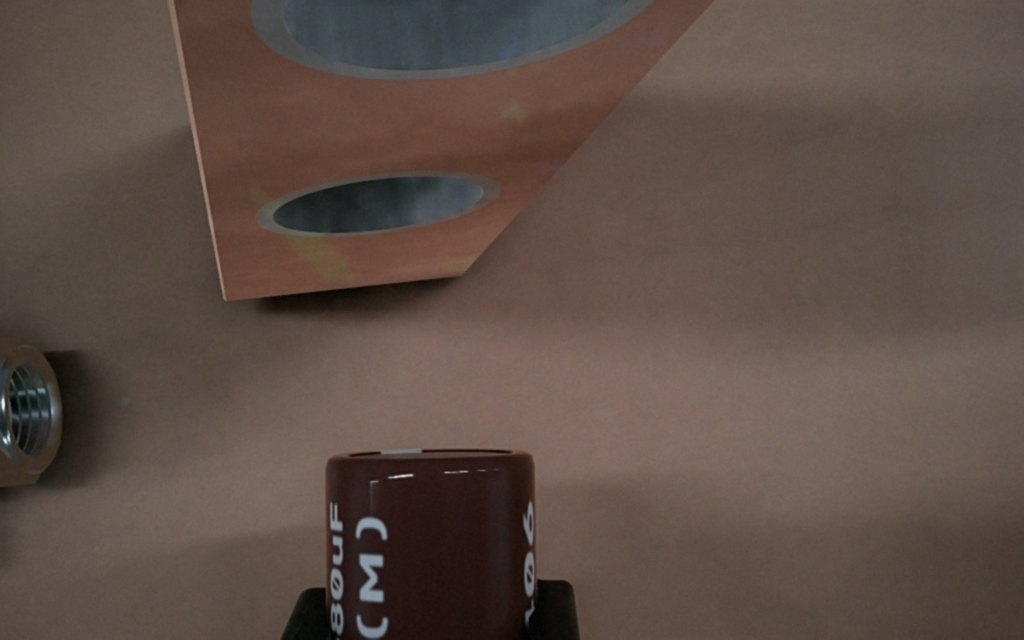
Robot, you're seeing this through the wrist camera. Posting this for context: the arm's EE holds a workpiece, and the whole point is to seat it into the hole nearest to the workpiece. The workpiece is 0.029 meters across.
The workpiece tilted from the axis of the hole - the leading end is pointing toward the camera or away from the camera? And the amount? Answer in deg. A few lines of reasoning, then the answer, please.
If it were straight, the workpiece would be seen about 89° from end-on
It's seen about 93° from end-on
Its back end leans 93 - 89 = 4° away from the camera, so its leading end points toward the camera
=> Toward, 4 degrees

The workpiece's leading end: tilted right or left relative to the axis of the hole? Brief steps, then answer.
Leading end at (430, 452)
20 mm back along its center line: (432, 598)
If it were straight, that would be at (450, 598)
The difference has a component of 18.3 px left
At about 7.31 px/mm, that's 18.3 / 7.31 = 2.5 mm
Its back end leans asin(2.5 / 20) = 7° that way, so its leading end points right
=> Right

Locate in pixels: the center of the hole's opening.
(379, 206)

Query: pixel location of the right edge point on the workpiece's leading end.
(533, 450)

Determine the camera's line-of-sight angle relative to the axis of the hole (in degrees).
76 degrees

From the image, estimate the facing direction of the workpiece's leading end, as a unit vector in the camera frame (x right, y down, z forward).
[-0.02, -1.00, 0.07]

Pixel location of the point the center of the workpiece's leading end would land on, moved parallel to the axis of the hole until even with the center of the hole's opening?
(396, 204)

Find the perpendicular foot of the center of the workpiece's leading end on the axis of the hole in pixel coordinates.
(413, 455)
